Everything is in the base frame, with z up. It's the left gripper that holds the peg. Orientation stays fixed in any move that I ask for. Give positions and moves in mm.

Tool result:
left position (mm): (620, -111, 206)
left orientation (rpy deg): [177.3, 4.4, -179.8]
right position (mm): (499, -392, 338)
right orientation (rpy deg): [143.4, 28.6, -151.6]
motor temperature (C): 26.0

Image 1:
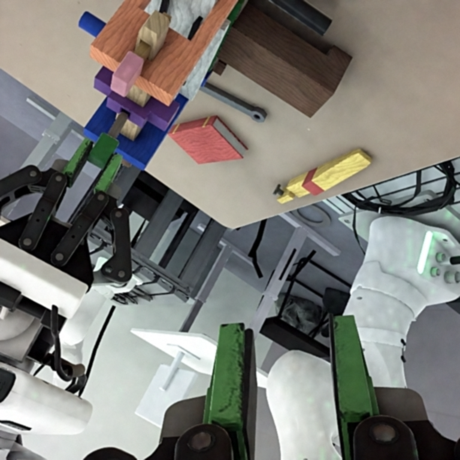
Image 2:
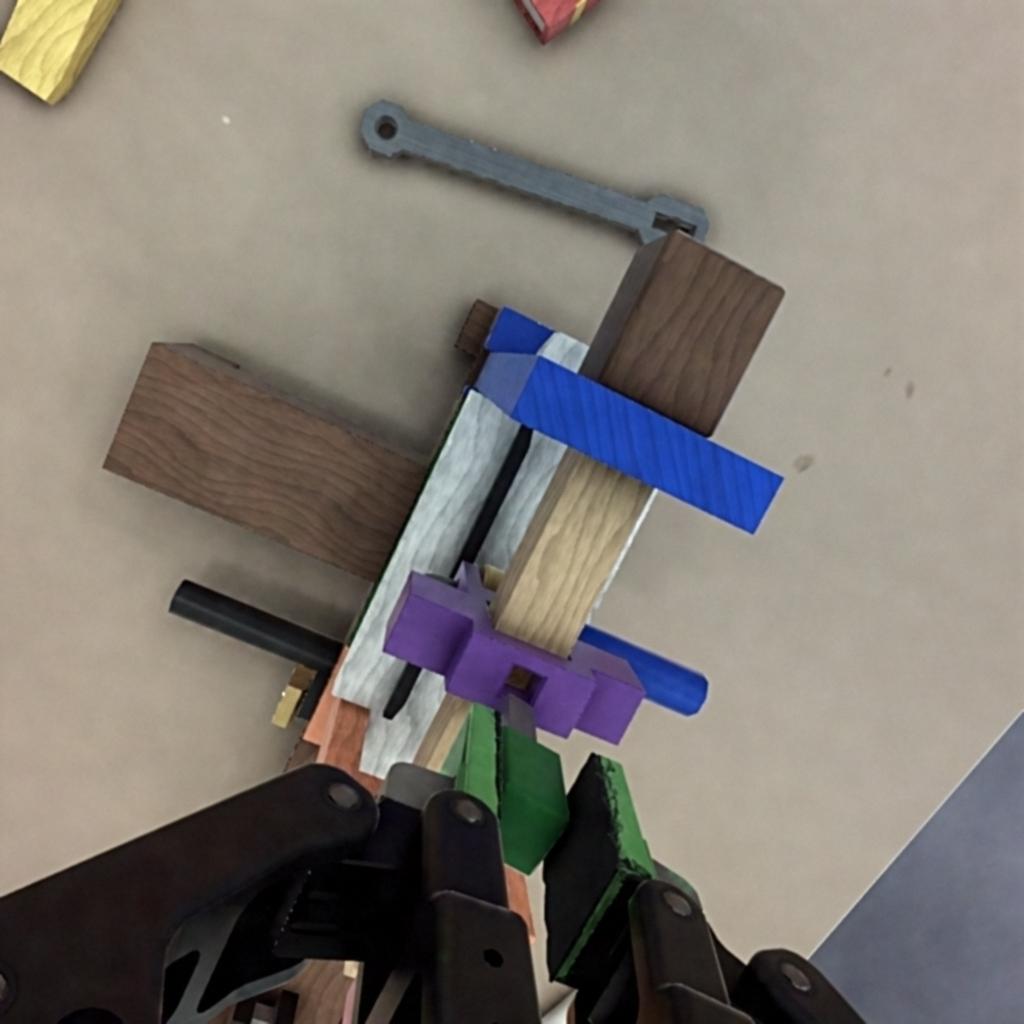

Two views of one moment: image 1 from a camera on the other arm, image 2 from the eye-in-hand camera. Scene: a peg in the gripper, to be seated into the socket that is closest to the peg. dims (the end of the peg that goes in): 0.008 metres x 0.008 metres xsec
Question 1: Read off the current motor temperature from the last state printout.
26.0 C
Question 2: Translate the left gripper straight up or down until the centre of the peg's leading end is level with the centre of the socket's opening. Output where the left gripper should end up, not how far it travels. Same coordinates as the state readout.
(620, -111, 203)
